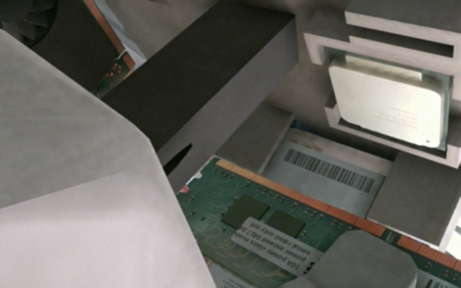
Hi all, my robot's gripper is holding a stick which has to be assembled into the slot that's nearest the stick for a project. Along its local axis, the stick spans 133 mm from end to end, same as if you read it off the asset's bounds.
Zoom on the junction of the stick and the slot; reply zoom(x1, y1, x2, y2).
zoom(130, 8, 410, 288)
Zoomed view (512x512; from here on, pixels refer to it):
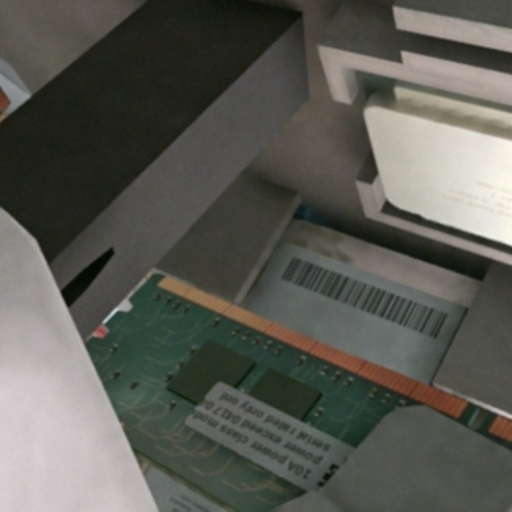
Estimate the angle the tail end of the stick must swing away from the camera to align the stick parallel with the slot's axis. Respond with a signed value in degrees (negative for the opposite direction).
4
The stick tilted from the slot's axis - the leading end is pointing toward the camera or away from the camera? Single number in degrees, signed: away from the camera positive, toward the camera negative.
4
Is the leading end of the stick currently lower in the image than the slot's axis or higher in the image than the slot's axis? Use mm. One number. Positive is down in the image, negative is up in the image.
0.4
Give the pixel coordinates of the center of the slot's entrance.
(56, 307)
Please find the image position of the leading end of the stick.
(99, 331)
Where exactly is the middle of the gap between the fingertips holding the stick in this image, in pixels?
(474, 494)
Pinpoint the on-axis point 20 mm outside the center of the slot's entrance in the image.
(144, 350)
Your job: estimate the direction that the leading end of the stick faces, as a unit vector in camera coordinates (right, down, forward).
[-0.76, -0.30, 0.57]
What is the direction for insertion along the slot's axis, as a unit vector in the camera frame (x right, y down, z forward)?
[-0.80, -0.31, 0.51]
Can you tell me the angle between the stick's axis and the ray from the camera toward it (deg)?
52 deg
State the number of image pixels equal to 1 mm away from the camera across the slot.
3.4
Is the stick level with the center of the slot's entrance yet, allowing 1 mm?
no
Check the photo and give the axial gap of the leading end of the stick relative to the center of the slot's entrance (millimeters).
10.3 mm
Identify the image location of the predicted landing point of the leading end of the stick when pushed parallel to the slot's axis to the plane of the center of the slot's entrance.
(55, 310)
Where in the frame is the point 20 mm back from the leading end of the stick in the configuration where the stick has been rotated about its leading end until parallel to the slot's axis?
(193, 377)
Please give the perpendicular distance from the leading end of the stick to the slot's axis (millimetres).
0.4 mm
